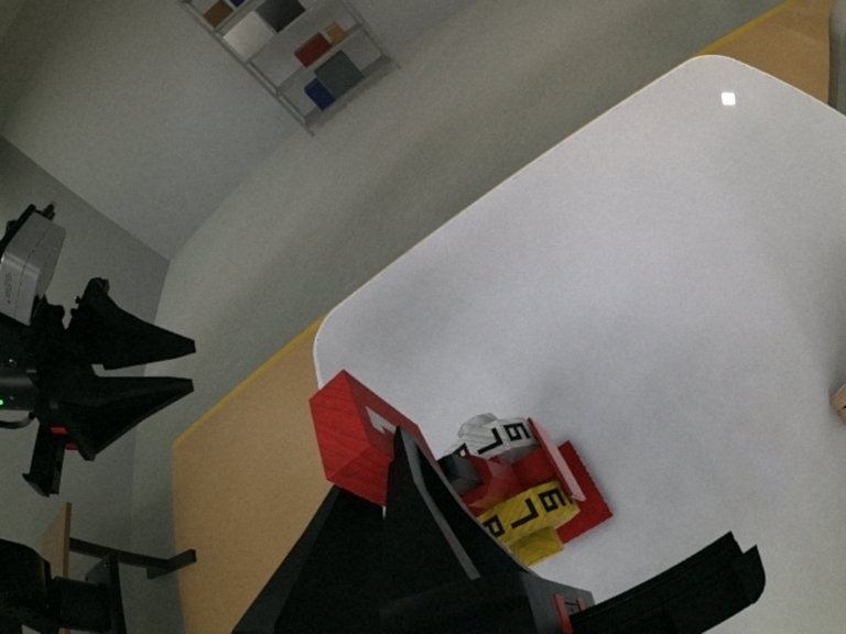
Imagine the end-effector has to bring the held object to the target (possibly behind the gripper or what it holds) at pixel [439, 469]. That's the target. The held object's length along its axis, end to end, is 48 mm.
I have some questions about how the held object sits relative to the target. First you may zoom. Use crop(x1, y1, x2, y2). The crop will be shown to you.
crop(340, 410, 500, 570)
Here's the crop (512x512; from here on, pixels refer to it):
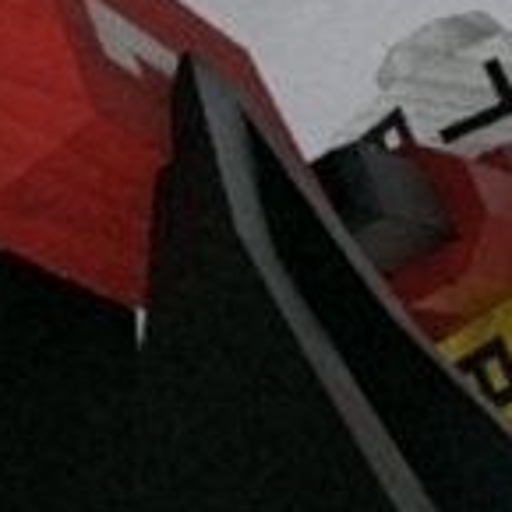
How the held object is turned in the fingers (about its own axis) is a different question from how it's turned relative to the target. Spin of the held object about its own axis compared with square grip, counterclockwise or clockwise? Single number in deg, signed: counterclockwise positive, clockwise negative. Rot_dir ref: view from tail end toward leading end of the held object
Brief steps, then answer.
Across its leading end, its midline runs from [191, 235] to [301, 150]
Square in the fingers, that would run from [187, 222] to [306, 163]
So it's rolled about 13° counterclockwise
Answer: 13
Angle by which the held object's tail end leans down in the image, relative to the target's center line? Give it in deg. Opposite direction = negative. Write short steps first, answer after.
Leading end at [245, 194]
30 mm back along its center line: [92, 102]
If it were straight, that would be at [100, 148]
The difference has a component of 41.1 px up in the image
At about 8.77 px/mm, that's 41.1 / 8.77 = 4.7 mm
Its tail end leans asin(4.7 / 30) = 9° that way, so its leading end points down in the image
Answer: -9
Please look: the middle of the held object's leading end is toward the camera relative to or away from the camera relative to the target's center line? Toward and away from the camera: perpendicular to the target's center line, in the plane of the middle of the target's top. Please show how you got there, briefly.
Leading end at [245, 194], target at [316, 191]
Gap along the axis ≈ 6.5 mm
Pushed straight on, it lands at [272, 202]
Its miss has a component of 38.8 px away from the camera
Scale that way ≈ 6.48 px/mm
Offset = 38.8 / 6.48 = 6.0 mm
Answer: Away
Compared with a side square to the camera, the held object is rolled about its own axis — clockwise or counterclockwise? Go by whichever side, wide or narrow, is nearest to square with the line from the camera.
Clockwise
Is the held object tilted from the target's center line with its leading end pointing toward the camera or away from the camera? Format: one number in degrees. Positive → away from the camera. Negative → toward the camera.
-7
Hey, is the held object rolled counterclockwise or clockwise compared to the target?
Counterclockwise
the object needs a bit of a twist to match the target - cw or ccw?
cw
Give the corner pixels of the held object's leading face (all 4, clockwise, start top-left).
[146, 130], [248, 49], [365, 267], [243, 355]
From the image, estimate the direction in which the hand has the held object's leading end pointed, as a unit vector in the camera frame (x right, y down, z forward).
[0.56, 0.60, 0.57]
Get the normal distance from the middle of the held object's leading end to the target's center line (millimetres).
6.8
